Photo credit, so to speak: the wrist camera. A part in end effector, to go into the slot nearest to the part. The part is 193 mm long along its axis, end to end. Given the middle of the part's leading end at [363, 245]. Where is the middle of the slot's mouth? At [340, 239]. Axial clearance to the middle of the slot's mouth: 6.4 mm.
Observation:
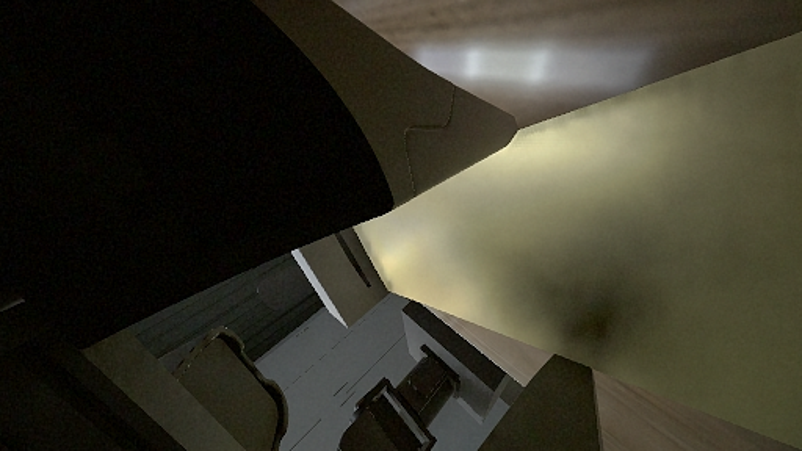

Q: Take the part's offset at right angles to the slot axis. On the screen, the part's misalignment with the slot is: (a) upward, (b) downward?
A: (b) downward
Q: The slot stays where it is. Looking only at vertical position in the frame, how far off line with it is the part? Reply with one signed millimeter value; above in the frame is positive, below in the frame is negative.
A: -2.1 mm
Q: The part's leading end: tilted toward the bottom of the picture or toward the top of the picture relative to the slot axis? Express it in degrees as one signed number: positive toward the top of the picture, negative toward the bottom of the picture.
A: 0
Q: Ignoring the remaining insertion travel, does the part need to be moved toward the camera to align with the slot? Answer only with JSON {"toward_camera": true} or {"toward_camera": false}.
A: {"toward_camera": true}
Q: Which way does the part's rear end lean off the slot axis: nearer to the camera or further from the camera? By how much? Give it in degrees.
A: 0°
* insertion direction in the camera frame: [-0.56, 0.01, 0.83]
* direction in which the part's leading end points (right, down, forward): [-0.56, 0.02, 0.83]
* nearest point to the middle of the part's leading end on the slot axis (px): [343, 240]
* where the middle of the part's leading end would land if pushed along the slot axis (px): [359, 245]
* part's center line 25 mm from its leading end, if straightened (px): [380, 248]
